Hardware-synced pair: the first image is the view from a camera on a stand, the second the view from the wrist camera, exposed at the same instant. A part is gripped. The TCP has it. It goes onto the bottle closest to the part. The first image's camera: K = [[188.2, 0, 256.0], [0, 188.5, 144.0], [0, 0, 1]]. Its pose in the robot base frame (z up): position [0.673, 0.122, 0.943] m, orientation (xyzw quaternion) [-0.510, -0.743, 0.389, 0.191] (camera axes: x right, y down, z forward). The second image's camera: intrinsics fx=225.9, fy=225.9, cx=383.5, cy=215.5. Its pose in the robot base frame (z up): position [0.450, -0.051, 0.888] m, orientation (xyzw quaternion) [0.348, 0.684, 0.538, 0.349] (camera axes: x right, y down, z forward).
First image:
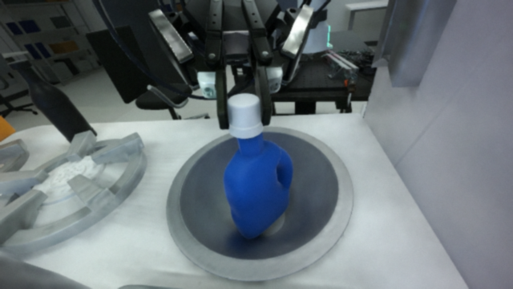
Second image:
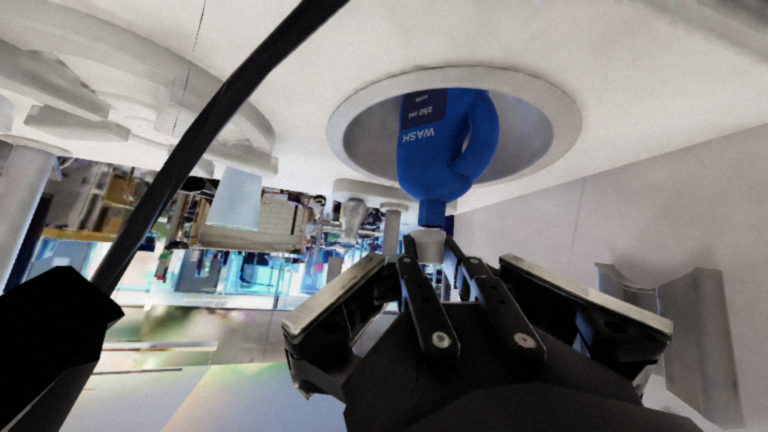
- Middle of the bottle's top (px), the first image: (248, 130)
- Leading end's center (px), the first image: (245, 128)
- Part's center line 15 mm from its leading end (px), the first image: (244, 110)
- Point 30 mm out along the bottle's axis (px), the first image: (242, 93)
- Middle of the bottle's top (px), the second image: (430, 226)
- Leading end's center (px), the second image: (427, 231)
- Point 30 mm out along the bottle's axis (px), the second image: (428, 268)
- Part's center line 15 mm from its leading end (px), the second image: (427, 252)
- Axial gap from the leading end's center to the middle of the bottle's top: 3.8 mm
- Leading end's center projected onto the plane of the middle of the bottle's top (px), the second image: (428, 226)
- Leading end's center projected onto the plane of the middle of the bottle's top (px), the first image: (246, 133)
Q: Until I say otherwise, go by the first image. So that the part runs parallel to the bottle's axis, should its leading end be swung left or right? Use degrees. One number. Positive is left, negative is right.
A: -4.2
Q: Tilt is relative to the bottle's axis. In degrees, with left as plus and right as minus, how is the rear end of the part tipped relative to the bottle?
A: -4.2°
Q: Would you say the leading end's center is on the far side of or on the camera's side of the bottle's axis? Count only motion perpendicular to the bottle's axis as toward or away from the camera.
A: Camera's side
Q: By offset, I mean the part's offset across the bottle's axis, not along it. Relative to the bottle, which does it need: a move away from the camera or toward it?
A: away
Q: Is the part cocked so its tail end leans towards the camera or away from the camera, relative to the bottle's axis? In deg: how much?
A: 0.9° away
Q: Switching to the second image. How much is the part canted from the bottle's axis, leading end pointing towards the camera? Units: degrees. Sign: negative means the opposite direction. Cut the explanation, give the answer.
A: -0.1
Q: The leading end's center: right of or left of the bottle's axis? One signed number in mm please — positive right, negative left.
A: -2.0
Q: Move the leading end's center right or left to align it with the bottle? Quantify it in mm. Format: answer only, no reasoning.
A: 2.0 mm right
